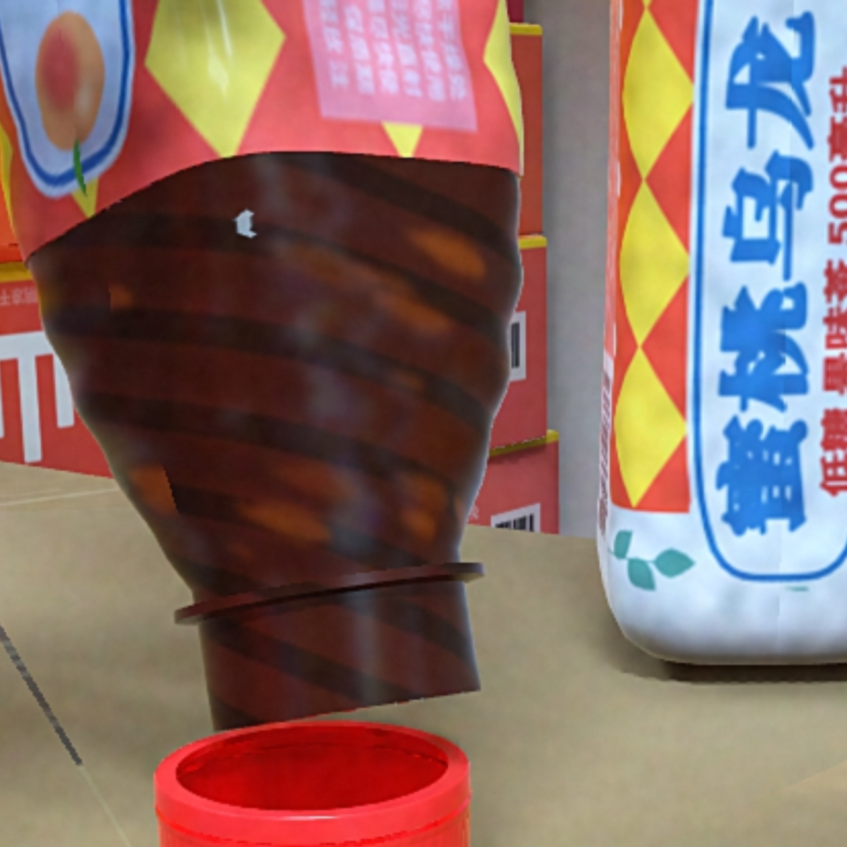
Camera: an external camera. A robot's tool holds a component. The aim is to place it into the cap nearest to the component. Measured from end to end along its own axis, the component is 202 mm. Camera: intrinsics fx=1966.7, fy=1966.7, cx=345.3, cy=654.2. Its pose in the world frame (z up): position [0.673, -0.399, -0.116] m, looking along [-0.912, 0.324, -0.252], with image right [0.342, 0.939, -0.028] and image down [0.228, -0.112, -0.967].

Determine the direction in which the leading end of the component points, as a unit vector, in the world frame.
[0.31, 0.02, -0.95]

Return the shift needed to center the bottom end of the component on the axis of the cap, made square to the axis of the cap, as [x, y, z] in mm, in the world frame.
[-2.3, -4.2, 0.0]

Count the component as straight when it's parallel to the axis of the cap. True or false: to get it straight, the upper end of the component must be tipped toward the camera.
True

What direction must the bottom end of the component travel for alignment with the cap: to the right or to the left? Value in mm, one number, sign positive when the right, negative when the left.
-5

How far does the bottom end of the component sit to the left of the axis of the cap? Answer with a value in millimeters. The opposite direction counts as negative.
-5

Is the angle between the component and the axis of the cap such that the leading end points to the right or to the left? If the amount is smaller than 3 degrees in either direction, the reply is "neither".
right

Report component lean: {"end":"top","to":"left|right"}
{"end":"top","to":"left"}

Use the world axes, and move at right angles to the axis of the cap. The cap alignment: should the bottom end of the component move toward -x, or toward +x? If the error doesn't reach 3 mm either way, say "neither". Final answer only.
neither

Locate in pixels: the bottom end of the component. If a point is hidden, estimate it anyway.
(347, 711)

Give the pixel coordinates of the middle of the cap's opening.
(312, 766)

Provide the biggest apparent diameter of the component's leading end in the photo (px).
270 px

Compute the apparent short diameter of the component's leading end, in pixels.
2 px

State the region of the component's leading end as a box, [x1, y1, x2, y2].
[213, 690, 480, 732]

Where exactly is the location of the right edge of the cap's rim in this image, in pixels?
(449, 761)

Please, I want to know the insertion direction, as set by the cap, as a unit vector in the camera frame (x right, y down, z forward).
[0.03, 0.97, 0.25]

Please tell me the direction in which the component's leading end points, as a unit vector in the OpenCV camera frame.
[0.15, 0.99, -0.04]

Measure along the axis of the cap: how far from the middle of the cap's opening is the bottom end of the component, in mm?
7 mm

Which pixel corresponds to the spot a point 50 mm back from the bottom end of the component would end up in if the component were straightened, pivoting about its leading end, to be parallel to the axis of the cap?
(335, 306)

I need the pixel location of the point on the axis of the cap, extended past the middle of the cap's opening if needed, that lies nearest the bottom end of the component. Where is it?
(310, 711)

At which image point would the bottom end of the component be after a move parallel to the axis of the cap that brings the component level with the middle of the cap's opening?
(349, 767)
